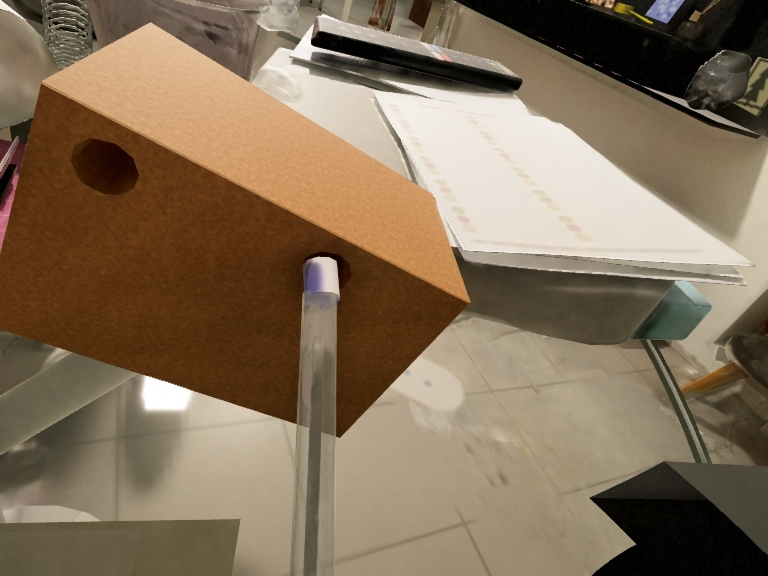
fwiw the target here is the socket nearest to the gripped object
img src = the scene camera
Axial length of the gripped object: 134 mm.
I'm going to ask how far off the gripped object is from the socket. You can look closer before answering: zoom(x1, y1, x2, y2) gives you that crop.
zoom(210, 140, 420, 350)
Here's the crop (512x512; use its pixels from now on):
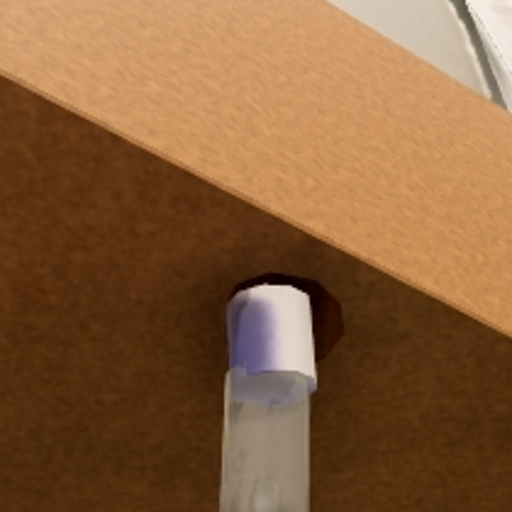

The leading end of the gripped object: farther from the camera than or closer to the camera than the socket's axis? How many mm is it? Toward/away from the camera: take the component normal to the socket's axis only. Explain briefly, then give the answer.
Leading end at (269, 302), socket at (282, 322)
Gap along the axis ≈ 2.6 mm
Pushed straight in, it lands at (270, 286)
Its miss has a component of 34.9 px closer to the camera
Scale that way ≈ 8.41 px/mm
Offset = 34.9 / 8.41 = 4.1 mm
So: 4.1 mm closer

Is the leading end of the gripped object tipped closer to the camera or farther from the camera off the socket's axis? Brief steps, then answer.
If it were straight, the gripped object would be seen about 35° from end-on
It's seen about 59° from end-on
Its tail end leans 59 - 35 = 24° farther from the camera, so its leading end points closer to the camera
So: Closer

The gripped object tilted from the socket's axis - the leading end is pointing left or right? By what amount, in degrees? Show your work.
Leading end at (269, 302)
10 mm back along its center line: (267, 397)
If it were straight, that would be at (266, 367)
The difference has a component of 1.7 px right
At about 11.31 px/mm, that's 1.7 / 11.31 = 0.2 mm
Its tail end leans asin(0.2 / 10) = 1° that way, so its leading end points left
So: 1 deg left

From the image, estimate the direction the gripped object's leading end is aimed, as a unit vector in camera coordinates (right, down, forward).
[-0.04, -0.88, 0.47]
